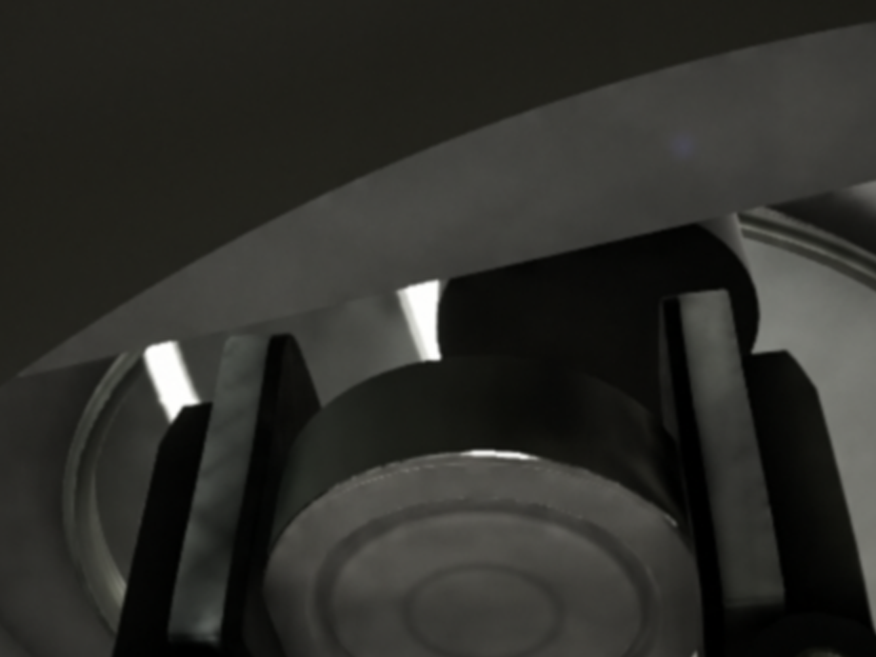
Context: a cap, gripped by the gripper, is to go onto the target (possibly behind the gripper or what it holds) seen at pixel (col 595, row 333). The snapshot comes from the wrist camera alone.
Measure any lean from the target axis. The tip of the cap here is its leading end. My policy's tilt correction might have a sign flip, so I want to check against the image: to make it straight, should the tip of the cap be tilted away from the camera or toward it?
The tip should be tilted toward the camera.
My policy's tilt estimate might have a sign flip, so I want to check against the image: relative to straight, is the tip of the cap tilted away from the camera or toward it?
The tip is tilted away from the camera.
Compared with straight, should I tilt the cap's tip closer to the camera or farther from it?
Closer to the camera.
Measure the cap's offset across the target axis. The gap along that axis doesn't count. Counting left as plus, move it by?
-13.0 mm
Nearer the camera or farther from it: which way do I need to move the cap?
Farther from it.
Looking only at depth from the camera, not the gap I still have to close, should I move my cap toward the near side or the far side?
Toward the far side.
